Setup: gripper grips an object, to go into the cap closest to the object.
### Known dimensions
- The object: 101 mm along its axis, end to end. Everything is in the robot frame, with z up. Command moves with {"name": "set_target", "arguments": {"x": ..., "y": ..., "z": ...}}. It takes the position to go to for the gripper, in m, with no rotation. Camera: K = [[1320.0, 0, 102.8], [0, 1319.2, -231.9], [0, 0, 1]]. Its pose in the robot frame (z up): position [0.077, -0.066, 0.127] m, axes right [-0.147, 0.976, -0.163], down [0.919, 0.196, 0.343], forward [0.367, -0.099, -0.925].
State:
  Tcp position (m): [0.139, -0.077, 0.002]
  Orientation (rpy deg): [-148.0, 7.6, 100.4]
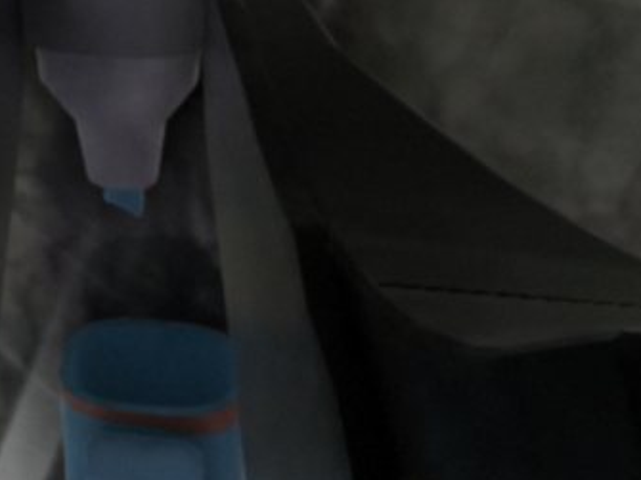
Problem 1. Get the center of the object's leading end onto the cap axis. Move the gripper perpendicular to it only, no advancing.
{"name": "set_target", "arguments": {"x": 0.139, "y": -0.075, "z": 0.005}}

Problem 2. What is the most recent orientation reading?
[-148.0, 7.6, 100.4]

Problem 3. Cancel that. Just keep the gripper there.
{"name": "set_target", "arguments": {"x": 0.139, "y": -0.077, "z": 0.002}}
